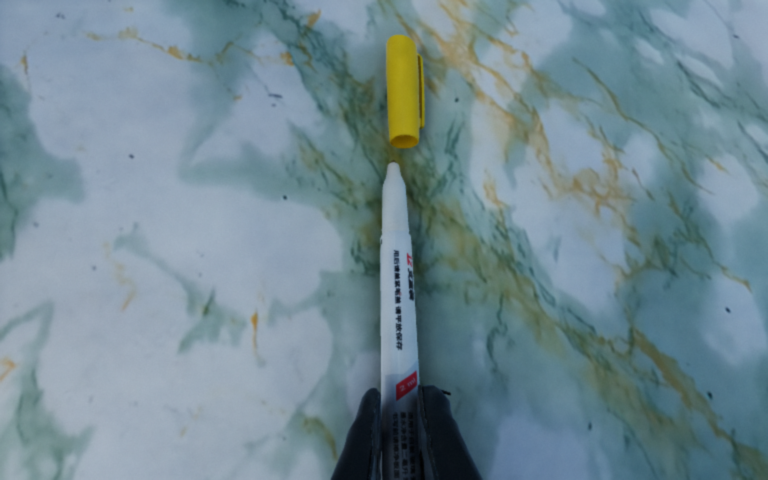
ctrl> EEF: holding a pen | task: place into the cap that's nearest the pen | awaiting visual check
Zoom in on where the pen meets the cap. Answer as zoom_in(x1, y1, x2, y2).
zoom_in(310, 120, 460, 270)
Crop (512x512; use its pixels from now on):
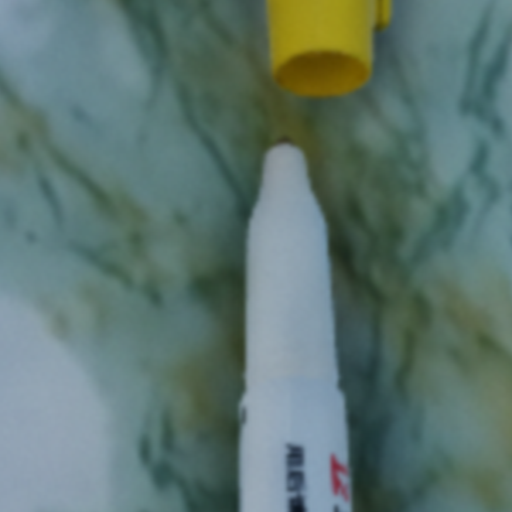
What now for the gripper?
Swing the pen's back end 14.6 degrees away from the viewer, pivoting on its leading end. Shift the pen 4 mm to the right and 4 mm toward the viewer. Then slide it straight in.
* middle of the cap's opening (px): (322, 74)
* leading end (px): (284, 138)
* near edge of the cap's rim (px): (322, 51)
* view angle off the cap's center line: 61.1 degrees
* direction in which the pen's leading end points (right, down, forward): [-0.01, -0.87, 0.49]
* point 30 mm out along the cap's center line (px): (330, 344)
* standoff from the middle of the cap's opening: 5 mm
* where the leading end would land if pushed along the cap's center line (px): (283, 93)
